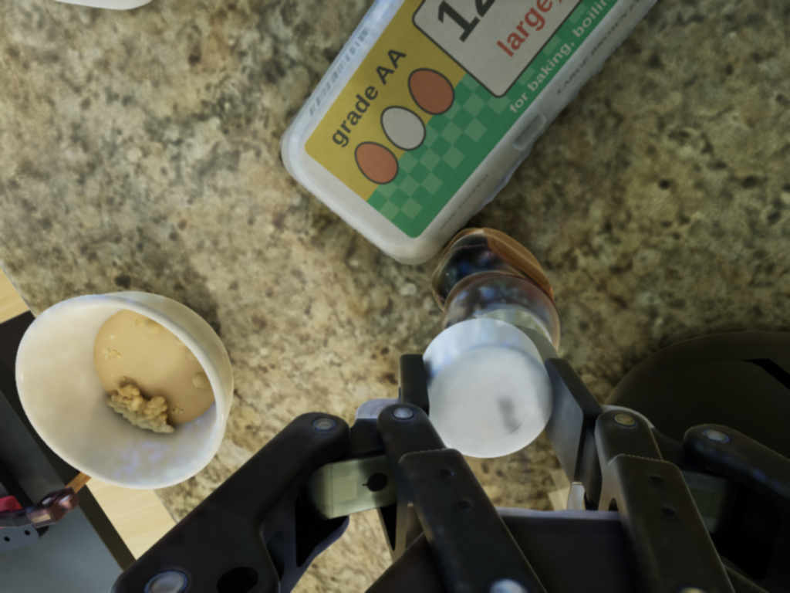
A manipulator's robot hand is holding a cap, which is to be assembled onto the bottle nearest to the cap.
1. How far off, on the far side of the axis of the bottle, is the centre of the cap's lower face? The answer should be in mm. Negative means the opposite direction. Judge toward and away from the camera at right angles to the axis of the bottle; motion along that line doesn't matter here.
-7.9
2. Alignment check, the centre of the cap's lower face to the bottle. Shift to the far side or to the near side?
far side
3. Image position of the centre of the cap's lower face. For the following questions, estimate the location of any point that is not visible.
[480, 375]
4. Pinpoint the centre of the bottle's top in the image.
[509, 369]
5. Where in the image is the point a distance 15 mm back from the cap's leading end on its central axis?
[486, 397]
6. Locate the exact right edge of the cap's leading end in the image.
[541, 364]
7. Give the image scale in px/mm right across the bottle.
2.8
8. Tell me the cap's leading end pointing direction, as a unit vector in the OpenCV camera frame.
[0.03, -0.31, 0.95]
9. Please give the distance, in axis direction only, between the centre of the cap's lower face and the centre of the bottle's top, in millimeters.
15.9 mm
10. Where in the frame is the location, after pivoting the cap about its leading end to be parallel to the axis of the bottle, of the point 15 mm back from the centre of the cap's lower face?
[483, 398]
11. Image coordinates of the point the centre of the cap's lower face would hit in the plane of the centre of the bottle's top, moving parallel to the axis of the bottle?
[477, 354]
